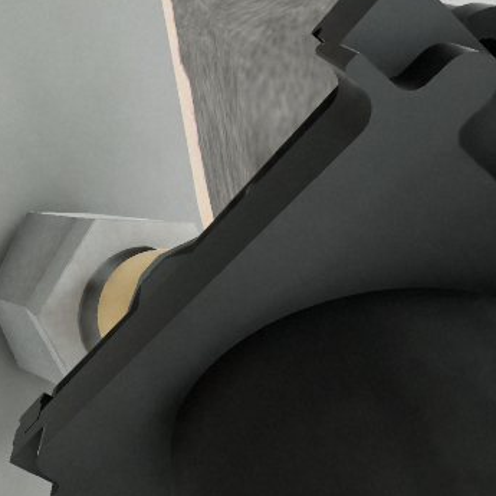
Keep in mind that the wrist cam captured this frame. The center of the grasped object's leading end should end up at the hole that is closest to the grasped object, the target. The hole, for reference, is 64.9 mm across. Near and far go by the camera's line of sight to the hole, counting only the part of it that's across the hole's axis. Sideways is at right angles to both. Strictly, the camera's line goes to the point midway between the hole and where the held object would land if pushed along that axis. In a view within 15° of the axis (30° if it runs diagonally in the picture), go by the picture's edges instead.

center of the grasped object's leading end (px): [153, 310]
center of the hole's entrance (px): [142, 313]
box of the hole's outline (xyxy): [78, 246, 201, 379]
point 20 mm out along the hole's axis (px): [161, 321]
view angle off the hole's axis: 27 degrees
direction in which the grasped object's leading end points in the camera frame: [-0.38, -0.10, 0.92]
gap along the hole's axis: 5.8 mm
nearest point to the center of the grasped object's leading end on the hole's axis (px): [147, 315]
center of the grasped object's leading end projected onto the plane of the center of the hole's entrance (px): [148, 308]

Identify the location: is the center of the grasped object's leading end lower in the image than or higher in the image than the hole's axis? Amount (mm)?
higher, 3.5 mm

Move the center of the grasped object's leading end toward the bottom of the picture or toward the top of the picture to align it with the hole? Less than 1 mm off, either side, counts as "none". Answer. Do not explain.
down

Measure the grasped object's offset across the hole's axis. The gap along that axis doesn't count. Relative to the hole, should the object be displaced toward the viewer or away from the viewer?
Toward the viewer

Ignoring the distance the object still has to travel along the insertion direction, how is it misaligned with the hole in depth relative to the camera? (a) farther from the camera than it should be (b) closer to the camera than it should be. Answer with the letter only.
a

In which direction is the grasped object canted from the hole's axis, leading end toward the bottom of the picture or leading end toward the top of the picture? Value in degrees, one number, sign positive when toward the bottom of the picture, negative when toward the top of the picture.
-1
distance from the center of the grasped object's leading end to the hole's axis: 3.9 mm
